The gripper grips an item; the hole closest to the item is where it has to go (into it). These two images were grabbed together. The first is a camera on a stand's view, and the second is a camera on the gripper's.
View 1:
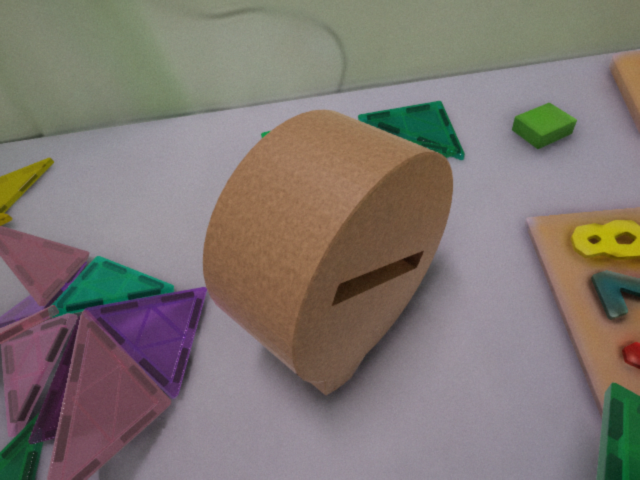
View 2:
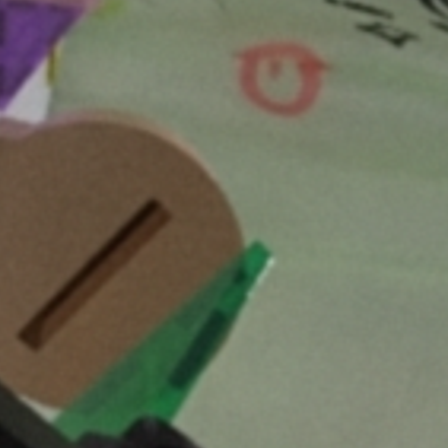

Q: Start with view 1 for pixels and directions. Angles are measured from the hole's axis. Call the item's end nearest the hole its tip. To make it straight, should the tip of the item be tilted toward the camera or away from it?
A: The tip should be tilted 3° away from the camera.
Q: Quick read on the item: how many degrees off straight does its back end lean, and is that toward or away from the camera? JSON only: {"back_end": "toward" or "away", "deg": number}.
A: {"back_end": "away", "deg": 3}
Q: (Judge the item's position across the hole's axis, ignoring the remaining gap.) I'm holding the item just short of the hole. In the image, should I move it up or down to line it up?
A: up
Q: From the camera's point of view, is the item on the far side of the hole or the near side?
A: The near side
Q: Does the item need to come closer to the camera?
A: No.
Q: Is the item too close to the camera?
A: Yes.
